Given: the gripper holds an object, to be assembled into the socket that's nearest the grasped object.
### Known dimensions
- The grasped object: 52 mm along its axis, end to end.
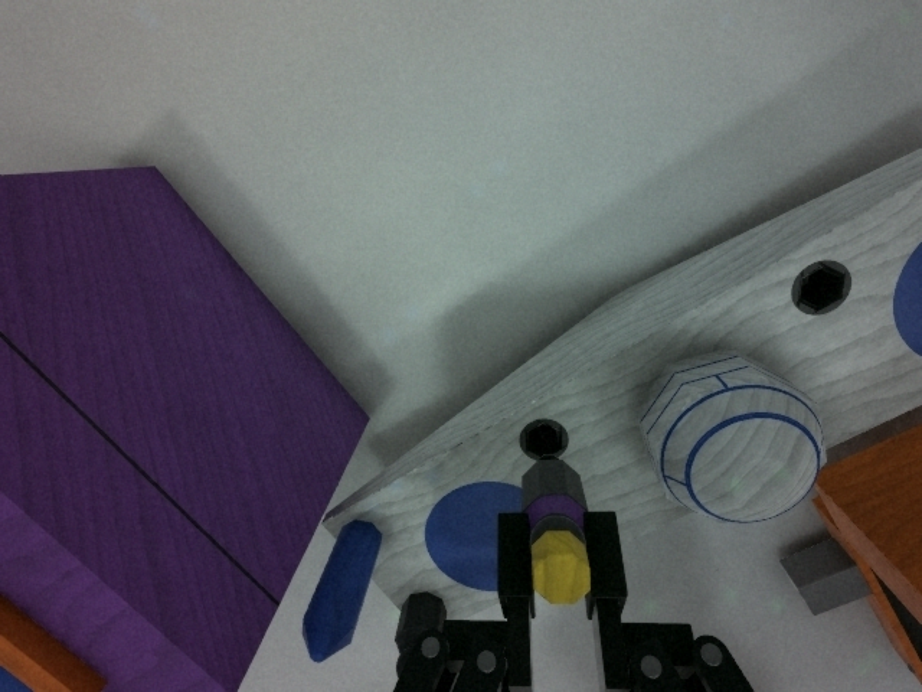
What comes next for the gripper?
Swing the object's rear end 10° farther from the camera, pivoting on its leading end. Move the object 2 mm closer to the camera. Then push it straight in.
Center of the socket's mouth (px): (543, 440)
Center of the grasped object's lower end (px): (548, 464)
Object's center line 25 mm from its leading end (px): (553, 508)
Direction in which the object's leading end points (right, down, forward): [0.12, -0.18, 0.98]
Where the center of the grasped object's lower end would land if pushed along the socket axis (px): (546, 446)
